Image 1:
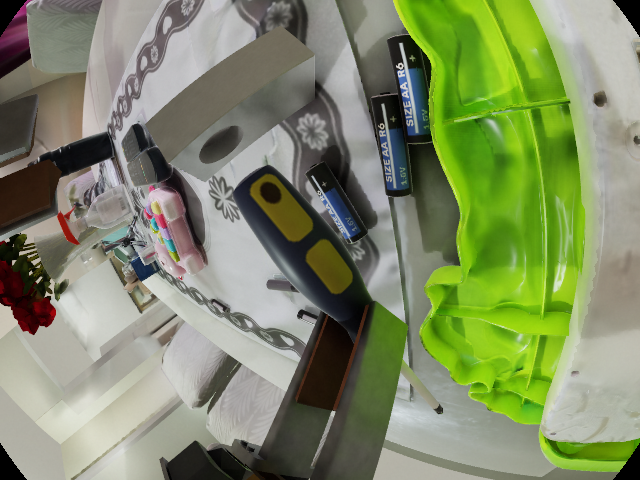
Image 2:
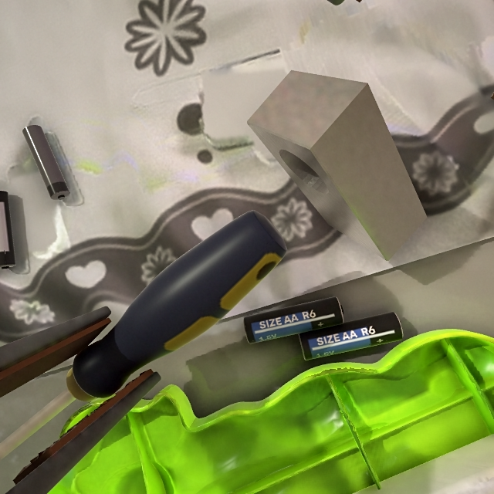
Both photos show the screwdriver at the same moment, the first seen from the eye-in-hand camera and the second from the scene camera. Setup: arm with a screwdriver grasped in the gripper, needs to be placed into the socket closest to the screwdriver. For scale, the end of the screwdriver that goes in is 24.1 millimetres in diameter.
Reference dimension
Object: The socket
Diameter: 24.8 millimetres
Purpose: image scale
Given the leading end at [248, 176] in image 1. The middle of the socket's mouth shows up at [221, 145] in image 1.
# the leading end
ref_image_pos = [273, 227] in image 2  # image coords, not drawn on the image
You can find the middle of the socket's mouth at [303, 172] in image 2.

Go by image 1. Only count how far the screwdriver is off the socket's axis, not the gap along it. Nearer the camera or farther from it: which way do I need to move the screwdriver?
Farther from it.

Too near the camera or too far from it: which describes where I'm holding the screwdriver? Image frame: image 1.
Too near the camera.

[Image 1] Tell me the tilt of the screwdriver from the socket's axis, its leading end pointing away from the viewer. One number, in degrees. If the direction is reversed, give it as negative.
-13

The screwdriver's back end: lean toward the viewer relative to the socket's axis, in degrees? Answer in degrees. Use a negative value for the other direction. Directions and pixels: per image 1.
-13

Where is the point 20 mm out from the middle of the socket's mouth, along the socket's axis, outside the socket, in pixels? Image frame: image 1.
[245, 175]

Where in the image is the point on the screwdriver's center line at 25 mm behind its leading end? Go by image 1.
[284, 222]

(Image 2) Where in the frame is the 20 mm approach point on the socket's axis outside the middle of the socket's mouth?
[269, 211]

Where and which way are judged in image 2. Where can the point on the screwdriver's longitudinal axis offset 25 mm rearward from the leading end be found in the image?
[224, 268]

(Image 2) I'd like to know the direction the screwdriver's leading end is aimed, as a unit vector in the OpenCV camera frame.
[0.76, -0.62, -0.19]

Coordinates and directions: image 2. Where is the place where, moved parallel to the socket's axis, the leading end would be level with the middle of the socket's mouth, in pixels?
[315, 179]

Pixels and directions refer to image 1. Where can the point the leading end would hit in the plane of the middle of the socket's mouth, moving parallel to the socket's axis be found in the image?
[219, 138]

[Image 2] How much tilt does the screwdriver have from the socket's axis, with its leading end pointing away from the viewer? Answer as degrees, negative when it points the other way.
-9
